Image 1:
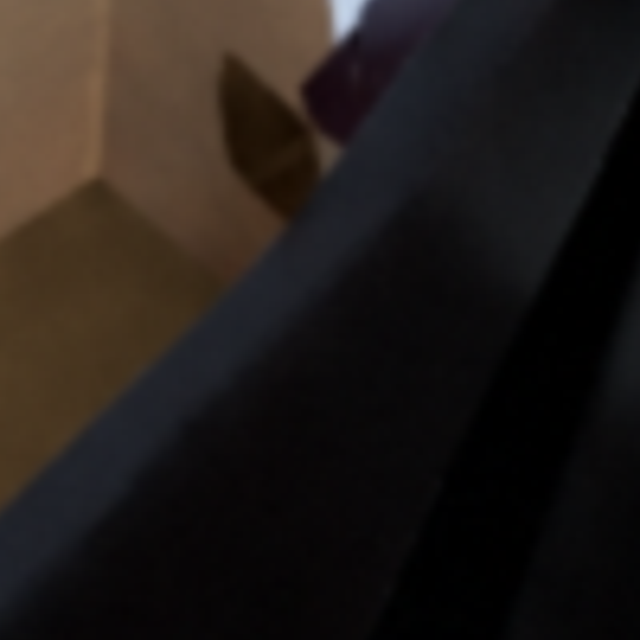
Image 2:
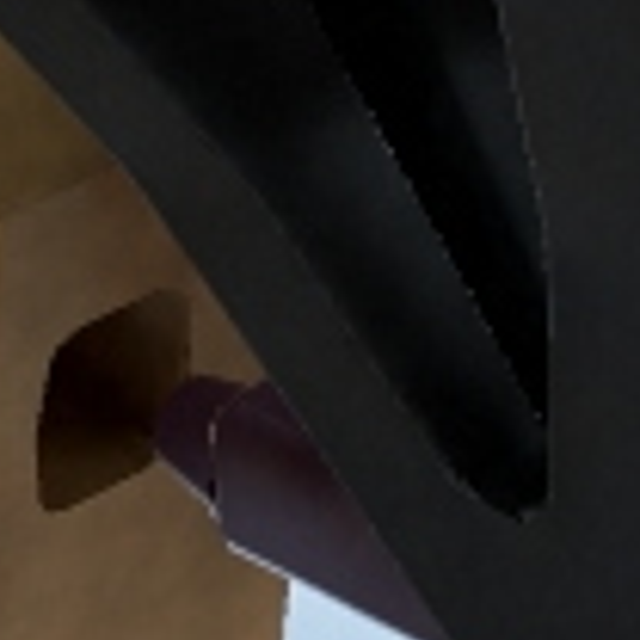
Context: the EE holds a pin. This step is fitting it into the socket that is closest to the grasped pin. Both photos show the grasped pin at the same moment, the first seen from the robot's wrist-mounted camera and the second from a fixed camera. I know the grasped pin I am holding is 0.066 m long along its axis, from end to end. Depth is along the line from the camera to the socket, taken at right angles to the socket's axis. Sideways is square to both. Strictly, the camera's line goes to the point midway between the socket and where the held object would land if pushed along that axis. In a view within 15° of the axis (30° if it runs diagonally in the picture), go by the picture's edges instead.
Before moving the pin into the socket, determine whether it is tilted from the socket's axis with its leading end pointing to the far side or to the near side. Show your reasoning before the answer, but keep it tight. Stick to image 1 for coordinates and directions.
If it were straight, the pin would be seen about 72° from end-on
It's seen about 61° from end-on
Its rear end leans 72 - 61 = 11° to the near side, so its leading end points to the far side
Answer: Far side

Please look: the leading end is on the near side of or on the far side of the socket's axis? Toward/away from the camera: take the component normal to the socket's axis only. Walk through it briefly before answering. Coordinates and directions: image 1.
Image 1: leading end at (333, 114), socket at (274, 148)
Image 2: leading end at (187, 418), socket at (113, 399)
Let g be the gap along the axis, d the offset away from image 1's camera, and s the offset downward in image 1
s ≈ 0.3 mm
In image 1 it looks 3.9 mm out along the axis: 0.94 g + 0.34 d = 3.9
In image 2 it looks -1.7 mm across the axis (down is positive): 0.94 d + 0.33 s = -1.7
Solving: g = 4.8 mm, d = -1.9 mm
Answer: Near side
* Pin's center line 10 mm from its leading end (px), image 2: (332, 490)
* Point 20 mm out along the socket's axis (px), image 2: (368, 613)
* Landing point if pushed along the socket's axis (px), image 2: (127, 368)
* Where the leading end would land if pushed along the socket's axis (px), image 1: (267, 158)

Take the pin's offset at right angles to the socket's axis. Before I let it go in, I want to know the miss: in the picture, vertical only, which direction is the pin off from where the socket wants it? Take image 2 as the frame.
Up

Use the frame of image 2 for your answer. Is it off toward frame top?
Yes
